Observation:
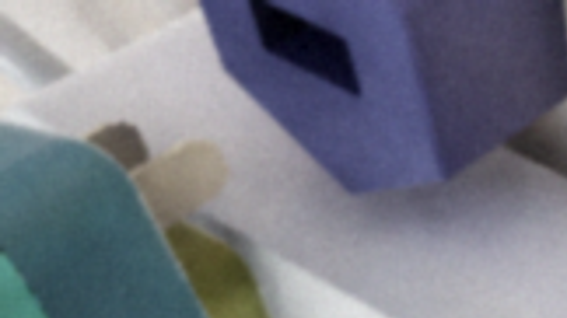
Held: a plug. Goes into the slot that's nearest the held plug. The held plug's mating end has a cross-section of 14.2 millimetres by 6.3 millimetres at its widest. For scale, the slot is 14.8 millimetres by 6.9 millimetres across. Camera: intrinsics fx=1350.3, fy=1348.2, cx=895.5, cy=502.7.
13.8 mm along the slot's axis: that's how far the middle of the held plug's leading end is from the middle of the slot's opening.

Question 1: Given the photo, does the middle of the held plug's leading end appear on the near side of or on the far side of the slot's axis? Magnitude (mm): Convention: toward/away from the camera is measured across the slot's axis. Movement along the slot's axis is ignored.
10 mm to the far side
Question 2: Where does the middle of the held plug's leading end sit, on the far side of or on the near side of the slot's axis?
Far side
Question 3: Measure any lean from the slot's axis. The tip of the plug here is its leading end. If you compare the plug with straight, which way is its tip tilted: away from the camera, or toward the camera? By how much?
Away from the camera, 5.2 degrees
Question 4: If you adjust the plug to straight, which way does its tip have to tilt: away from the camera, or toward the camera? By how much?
Toward the camera, 5.2 degrees
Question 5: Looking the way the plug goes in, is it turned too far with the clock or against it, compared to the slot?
Against it
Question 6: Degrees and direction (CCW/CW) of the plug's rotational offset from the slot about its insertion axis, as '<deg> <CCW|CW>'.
11.7 CCW
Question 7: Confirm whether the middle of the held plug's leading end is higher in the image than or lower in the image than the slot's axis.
Lower
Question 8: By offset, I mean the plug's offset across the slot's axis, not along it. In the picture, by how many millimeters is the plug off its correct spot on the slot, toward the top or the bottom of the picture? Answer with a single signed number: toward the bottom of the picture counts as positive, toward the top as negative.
+3 mm
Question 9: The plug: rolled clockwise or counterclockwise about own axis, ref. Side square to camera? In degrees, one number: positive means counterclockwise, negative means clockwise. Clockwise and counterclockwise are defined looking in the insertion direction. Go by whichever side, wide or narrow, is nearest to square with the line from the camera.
-24.9
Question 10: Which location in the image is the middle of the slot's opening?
[304, 44]
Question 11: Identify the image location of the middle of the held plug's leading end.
[179, 147]
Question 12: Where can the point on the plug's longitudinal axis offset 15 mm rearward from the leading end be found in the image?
[59, 219]
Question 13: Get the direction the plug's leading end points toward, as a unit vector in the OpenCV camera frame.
[0.46, -0.64, 0.61]
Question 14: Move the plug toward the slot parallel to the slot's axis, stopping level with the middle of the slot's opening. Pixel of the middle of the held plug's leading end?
[283, 87]
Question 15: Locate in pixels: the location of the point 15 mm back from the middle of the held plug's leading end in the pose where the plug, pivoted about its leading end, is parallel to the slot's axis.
[53, 219]
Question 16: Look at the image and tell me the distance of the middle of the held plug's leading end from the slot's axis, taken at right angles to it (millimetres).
10
